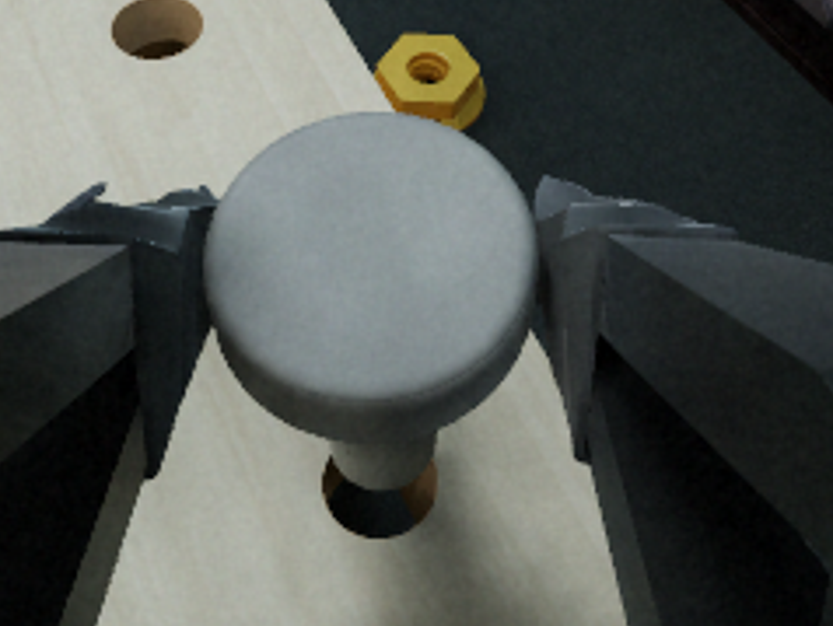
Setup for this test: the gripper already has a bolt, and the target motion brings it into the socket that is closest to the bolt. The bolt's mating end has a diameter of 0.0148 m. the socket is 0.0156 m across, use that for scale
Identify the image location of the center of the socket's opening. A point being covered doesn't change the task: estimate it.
[380, 482]
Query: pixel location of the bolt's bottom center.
[383, 438]
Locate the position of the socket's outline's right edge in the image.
[437, 481]
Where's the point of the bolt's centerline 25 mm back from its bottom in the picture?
[379, 364]
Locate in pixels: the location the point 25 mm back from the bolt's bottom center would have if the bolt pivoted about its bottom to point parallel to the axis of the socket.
[384, 346]
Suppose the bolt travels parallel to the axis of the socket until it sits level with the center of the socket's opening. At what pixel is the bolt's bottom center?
[383, 452]
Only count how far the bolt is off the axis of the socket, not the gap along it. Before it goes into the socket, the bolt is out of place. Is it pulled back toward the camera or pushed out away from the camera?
Pushed out
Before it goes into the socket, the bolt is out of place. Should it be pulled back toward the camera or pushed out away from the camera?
Pulled back
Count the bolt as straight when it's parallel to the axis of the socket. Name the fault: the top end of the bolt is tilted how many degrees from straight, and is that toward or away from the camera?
5.4 degrees toward the camera
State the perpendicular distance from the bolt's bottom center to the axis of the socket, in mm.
4.2 mm
